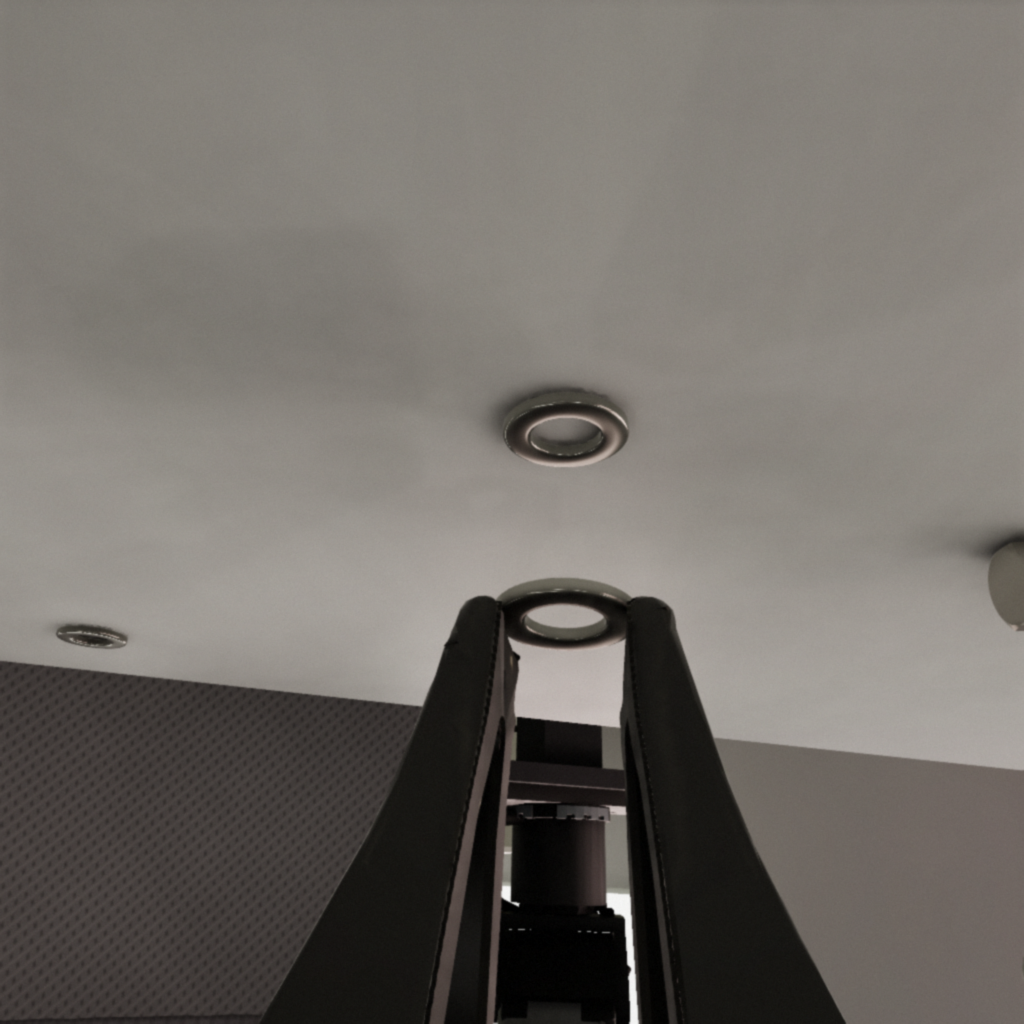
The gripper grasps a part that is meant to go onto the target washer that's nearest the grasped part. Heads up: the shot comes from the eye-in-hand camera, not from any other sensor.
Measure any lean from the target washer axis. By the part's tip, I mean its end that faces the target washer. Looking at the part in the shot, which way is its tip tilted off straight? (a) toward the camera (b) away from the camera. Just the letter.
b
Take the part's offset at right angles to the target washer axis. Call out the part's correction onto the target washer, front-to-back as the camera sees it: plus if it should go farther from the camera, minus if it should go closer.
+3 mm
